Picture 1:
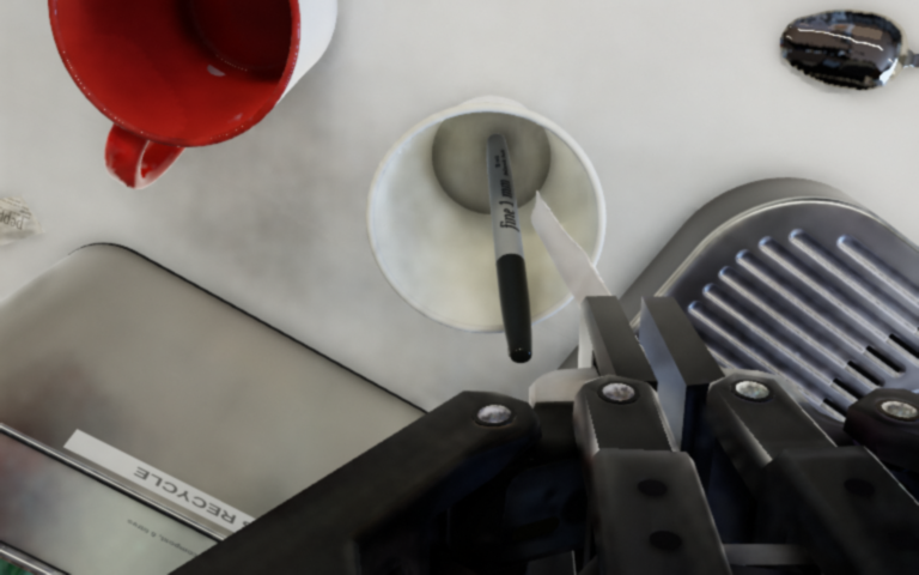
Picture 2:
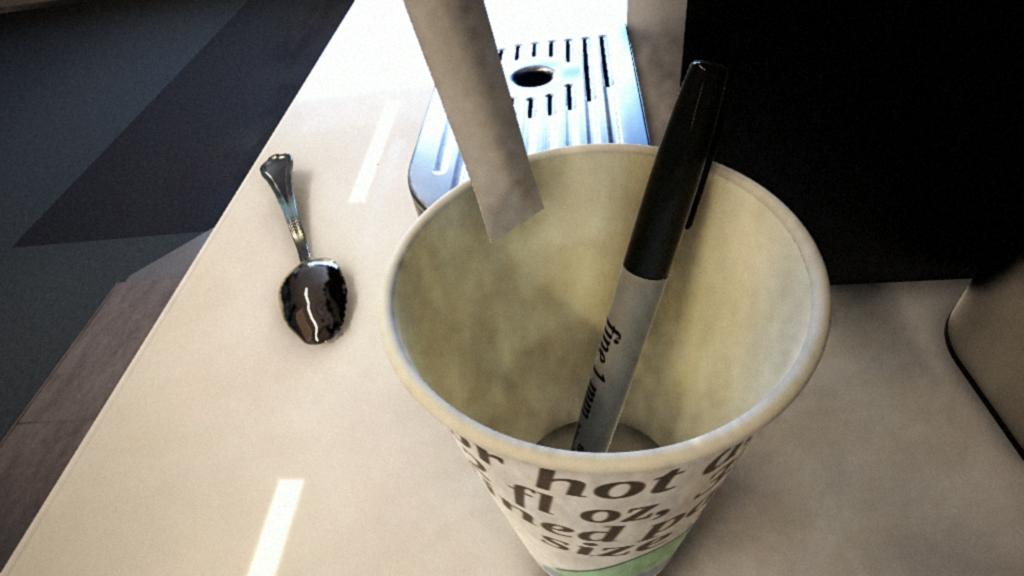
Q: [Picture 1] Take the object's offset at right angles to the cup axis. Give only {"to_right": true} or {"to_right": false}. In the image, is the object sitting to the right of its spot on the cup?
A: {"to_right": true}
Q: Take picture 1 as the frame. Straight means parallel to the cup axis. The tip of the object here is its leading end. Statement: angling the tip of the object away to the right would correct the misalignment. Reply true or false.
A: true
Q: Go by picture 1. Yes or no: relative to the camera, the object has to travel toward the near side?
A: No
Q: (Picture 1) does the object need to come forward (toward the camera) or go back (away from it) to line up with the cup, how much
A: back, 5.4 mm
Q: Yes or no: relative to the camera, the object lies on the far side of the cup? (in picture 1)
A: No
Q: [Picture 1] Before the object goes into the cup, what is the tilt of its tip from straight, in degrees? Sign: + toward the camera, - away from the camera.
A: -6°
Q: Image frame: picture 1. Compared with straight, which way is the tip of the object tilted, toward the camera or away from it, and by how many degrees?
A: Away from the camera, 6°
